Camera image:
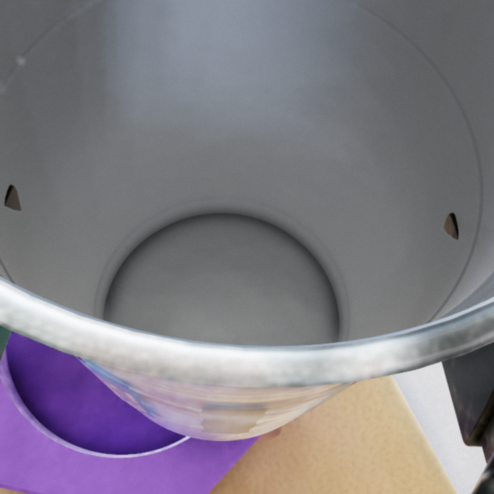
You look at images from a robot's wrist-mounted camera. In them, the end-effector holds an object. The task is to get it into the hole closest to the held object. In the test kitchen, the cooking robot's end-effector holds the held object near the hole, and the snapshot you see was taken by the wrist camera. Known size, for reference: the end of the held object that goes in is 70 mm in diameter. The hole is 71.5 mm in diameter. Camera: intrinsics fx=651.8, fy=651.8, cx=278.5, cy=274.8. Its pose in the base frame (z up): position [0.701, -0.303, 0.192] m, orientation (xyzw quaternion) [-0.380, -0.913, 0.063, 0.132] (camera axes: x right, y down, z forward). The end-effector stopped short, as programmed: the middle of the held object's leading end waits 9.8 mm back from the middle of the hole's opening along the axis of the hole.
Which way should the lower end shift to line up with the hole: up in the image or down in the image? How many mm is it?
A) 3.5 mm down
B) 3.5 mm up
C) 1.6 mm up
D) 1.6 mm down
D
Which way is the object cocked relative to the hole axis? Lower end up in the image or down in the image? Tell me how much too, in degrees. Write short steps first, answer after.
Lower end at (223, 319)
50 mm back along its center line: (230, 239)
If it were straight, that would be at (250, 282)
The difference has a component of 43.0 px up in the image
At about 4.69 px/mm, that's 43.0 / 4.69 = 9.2 mm
Its top leans asin(9.2 / 50) = 11° that way, so its lower end points down in the image
Answer: 11° down
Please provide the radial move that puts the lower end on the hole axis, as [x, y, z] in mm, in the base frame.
[19.3, -18.0, 0.0]
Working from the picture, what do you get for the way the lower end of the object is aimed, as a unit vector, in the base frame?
[0.08, 0.19, -0.98]
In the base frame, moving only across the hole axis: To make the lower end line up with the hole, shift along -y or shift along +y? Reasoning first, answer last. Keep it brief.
Move right ≈ -26.4 mm, along [-0.69, 0.73, 0.00]
Move down in the image ≈ 1.6 mm, along [0.73, 0.69, 0.00]
y: -26.4 × 0.73 + 1.6 × 0.69 = -18.2 mm
Answer: -y
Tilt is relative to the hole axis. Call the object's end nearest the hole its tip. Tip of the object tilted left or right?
Right
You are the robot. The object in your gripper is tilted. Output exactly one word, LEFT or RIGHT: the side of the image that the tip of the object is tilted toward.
RIGHT
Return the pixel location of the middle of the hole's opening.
(127, 327)
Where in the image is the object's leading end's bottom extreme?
(221, 441)
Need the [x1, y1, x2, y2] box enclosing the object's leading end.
[101, 214, 341, 441]
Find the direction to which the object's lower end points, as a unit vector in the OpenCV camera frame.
[-0.11, 0.39, 0.91]
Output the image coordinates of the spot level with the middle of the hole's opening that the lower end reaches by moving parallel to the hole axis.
(219, 324)
